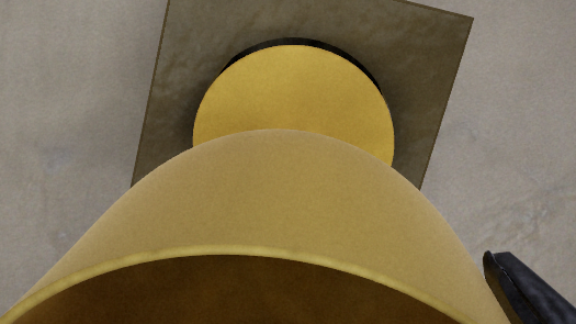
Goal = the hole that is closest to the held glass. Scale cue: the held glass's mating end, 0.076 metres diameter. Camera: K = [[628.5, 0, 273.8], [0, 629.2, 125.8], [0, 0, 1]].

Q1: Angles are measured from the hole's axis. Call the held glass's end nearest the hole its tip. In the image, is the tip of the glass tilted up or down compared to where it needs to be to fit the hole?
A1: up

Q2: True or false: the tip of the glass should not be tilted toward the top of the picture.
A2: True

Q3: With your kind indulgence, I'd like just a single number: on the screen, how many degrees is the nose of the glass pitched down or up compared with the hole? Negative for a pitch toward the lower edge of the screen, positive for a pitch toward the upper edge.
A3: +3°
